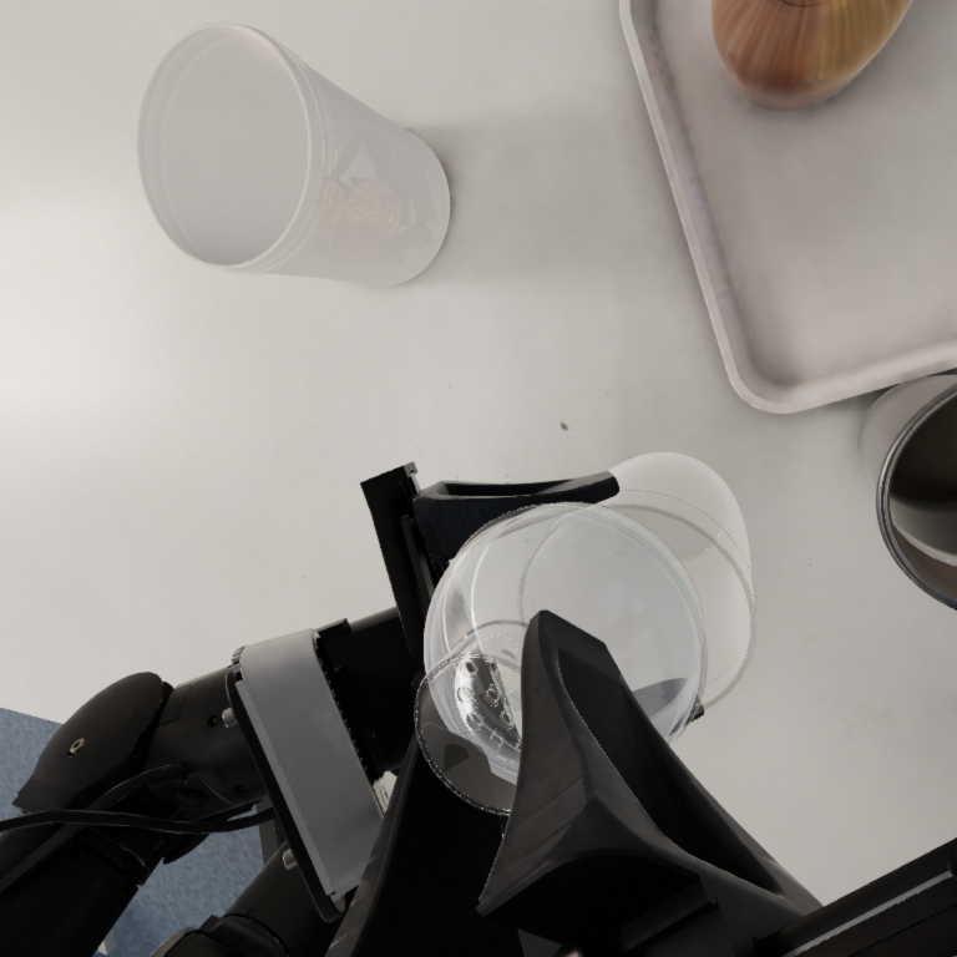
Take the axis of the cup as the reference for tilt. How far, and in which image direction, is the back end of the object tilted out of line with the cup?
4.1° to the left

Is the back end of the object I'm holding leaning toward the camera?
Yes.

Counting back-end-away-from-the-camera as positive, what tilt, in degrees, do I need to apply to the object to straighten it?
2.7 degrees

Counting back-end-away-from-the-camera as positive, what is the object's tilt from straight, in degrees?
-2.7 degrees

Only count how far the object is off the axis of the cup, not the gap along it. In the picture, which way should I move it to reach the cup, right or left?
right

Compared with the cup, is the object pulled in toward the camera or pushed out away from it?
Pulled in
